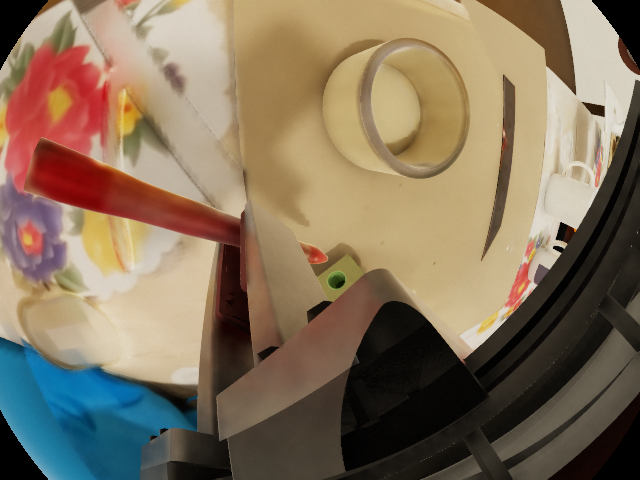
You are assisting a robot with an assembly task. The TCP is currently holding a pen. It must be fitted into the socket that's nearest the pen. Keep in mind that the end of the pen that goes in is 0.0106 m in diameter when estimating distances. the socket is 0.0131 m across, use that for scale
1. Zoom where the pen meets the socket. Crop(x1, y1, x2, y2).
crop(280, 200, 380, 300)
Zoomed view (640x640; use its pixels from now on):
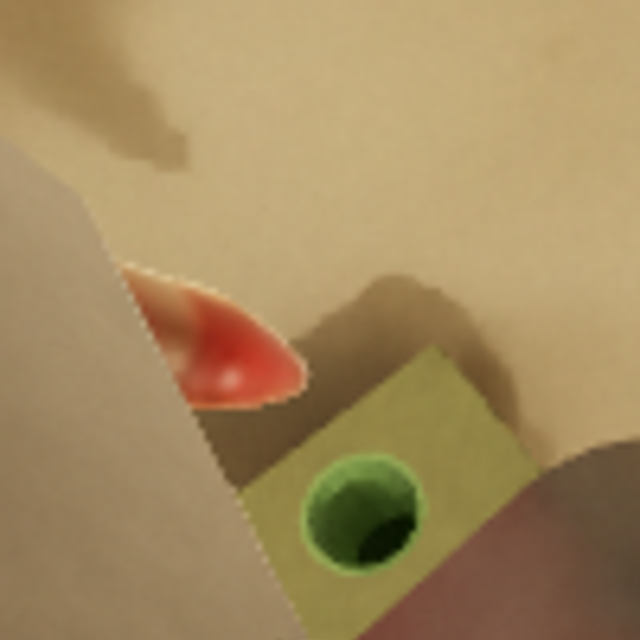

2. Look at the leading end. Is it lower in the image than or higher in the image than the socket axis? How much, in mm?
Higher, 3 mm

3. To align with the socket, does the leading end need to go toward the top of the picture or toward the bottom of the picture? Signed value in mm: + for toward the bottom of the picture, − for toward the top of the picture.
+3

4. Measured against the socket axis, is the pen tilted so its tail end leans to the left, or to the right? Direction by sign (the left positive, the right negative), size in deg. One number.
+7

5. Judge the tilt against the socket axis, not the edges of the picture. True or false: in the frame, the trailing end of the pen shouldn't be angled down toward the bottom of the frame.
True

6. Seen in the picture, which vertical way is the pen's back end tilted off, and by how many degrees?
Down, 16°
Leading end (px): (287, 376)
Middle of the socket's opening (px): (362, 513)
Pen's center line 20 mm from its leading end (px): (193, 349)
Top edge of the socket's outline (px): (361, 459)
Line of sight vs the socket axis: 25°
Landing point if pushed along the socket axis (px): (374, 486)
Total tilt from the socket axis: 17°
